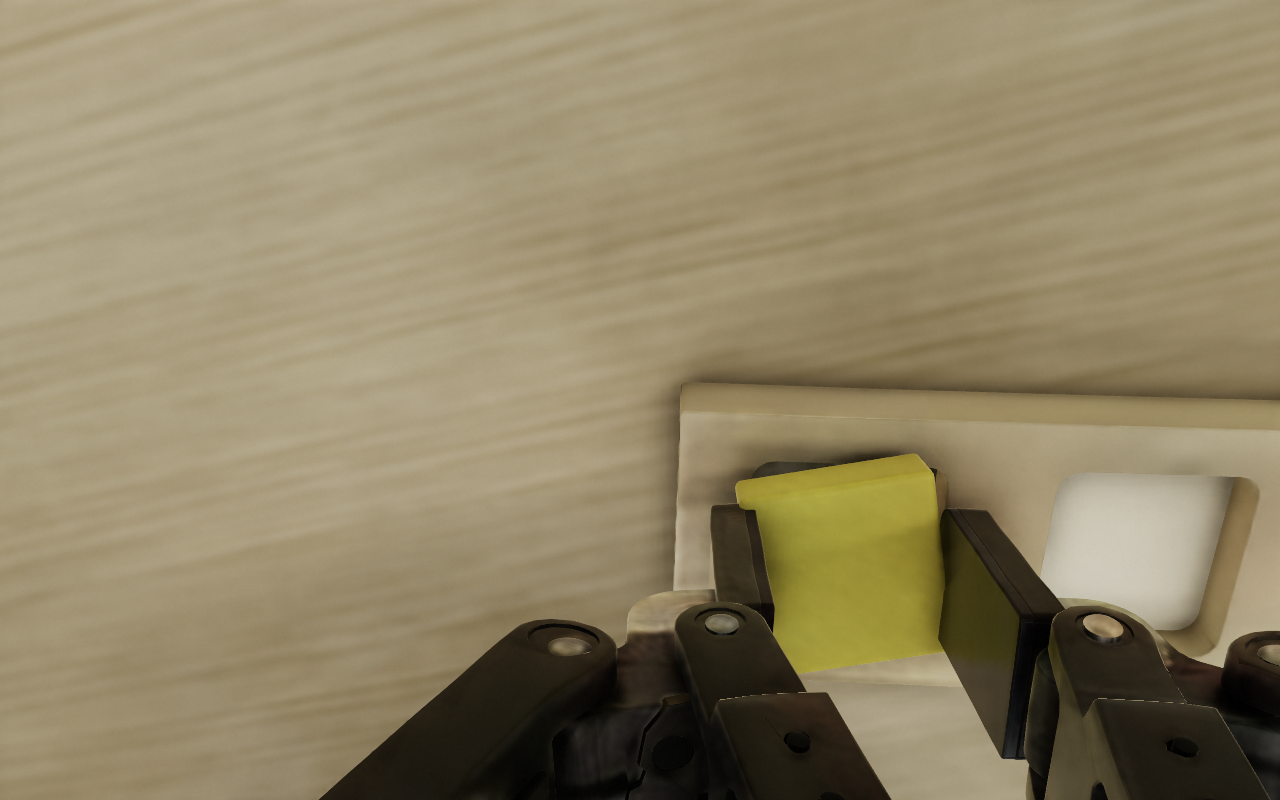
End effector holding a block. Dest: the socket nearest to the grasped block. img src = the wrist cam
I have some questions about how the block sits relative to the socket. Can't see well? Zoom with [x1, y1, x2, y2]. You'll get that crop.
[630, 280, 1040, 690]
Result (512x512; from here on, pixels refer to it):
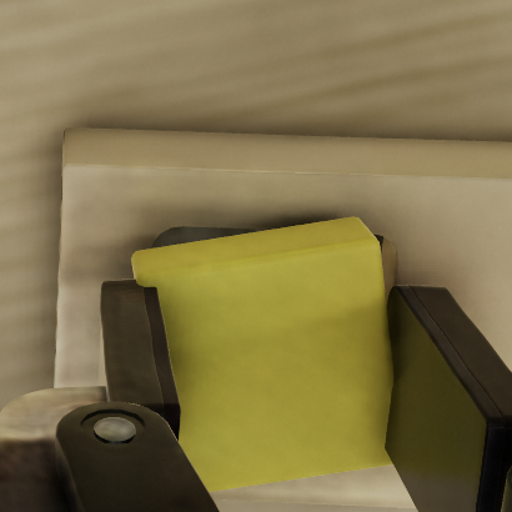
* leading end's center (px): [258, 340]
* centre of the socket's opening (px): [264, 346]
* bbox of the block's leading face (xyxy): [129, 213, 383, 461]
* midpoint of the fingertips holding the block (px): [264, 349]
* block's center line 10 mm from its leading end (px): [272, 370]
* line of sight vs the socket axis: 32°
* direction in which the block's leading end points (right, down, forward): [0.01, -0.24, 0.97]
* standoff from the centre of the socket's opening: 6.0 mm
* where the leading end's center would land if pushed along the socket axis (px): [253, 318]
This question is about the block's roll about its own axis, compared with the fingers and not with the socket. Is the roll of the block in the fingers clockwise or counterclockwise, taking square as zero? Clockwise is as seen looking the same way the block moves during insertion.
counterclockwise
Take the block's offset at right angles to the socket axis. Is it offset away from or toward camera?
Toward
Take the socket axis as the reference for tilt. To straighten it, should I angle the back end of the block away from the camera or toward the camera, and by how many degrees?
Away from the camera, 8 degrees
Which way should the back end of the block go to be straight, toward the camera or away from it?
Away from the camera, by 8°.
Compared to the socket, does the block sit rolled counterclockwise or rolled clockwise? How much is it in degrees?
counterclockwise, 11°
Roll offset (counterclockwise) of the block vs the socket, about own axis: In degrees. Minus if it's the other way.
11
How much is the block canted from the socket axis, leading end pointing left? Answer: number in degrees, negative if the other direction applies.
4
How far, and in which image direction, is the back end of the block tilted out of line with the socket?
4° to the right
